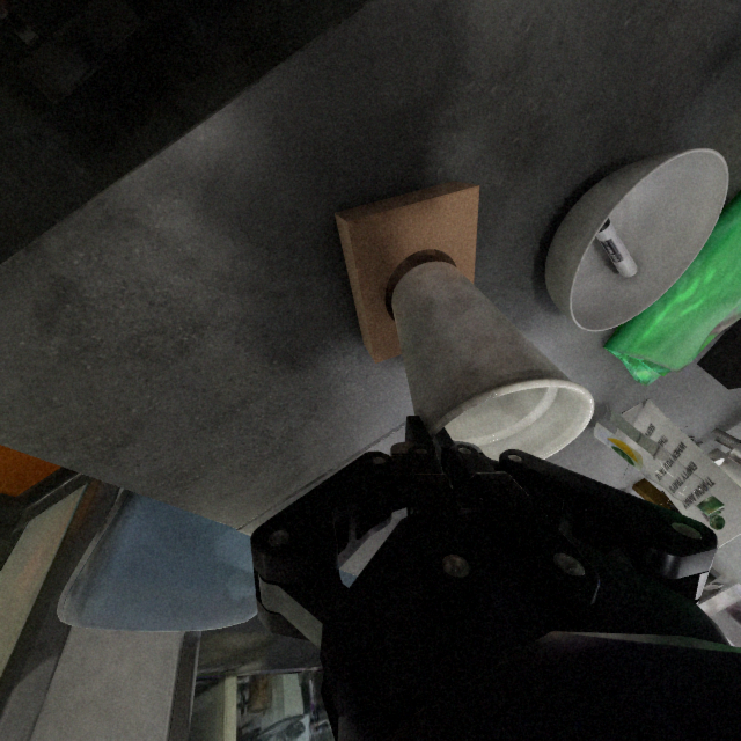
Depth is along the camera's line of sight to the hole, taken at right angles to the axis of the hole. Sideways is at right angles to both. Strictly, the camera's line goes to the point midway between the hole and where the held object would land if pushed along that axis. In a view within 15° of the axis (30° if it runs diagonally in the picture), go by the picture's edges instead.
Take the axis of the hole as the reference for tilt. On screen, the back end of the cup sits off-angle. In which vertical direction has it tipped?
Down

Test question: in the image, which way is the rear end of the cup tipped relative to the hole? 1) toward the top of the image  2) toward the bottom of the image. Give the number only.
2

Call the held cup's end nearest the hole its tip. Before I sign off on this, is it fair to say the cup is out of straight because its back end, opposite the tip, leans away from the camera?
No
